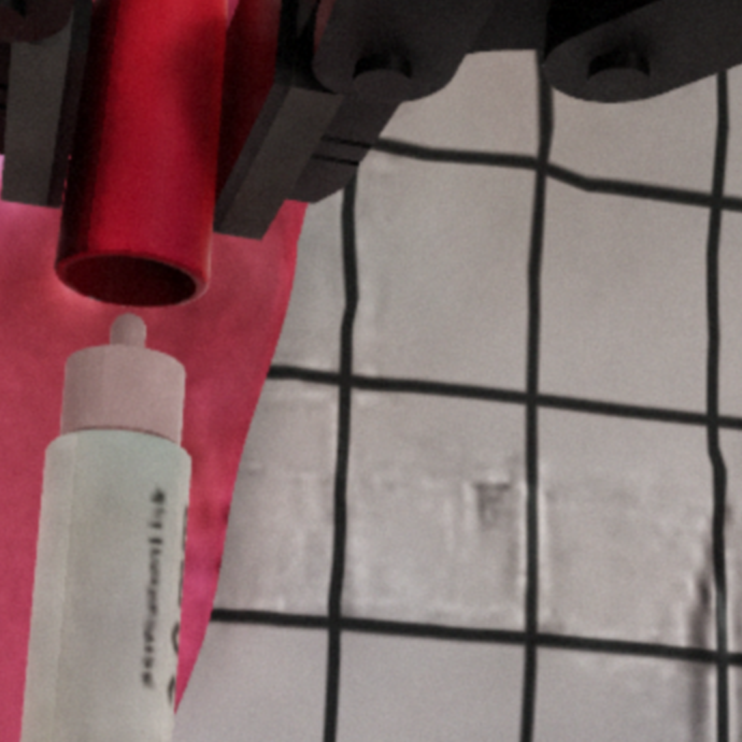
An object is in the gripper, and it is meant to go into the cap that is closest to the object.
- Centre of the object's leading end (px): (129, 314)
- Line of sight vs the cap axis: 69 degrees
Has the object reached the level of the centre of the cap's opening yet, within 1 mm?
No
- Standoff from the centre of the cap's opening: 4 mm
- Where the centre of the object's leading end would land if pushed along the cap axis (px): (133, 281)
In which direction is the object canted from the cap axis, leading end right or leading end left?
Left
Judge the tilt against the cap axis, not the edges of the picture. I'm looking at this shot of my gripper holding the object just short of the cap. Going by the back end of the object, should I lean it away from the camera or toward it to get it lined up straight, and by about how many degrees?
Away from the camera, 4°
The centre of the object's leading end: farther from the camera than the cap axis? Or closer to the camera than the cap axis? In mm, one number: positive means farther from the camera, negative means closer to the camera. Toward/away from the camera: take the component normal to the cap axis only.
0
